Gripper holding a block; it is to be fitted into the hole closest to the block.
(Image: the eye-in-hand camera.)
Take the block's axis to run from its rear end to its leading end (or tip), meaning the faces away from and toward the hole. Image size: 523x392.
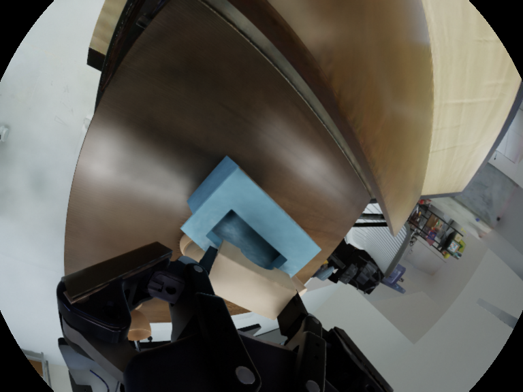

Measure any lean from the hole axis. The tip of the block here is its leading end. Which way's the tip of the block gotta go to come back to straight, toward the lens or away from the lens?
Toward
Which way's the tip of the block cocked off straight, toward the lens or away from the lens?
Away
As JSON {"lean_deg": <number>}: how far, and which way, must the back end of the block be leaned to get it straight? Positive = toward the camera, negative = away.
{"lean_deg": -4.0}
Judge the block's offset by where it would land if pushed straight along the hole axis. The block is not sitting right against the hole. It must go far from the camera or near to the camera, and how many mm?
Near to the camera, by 19 mm.
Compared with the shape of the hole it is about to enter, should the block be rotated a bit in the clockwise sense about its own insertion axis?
Yes
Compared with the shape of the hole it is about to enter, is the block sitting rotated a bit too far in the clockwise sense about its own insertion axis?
No
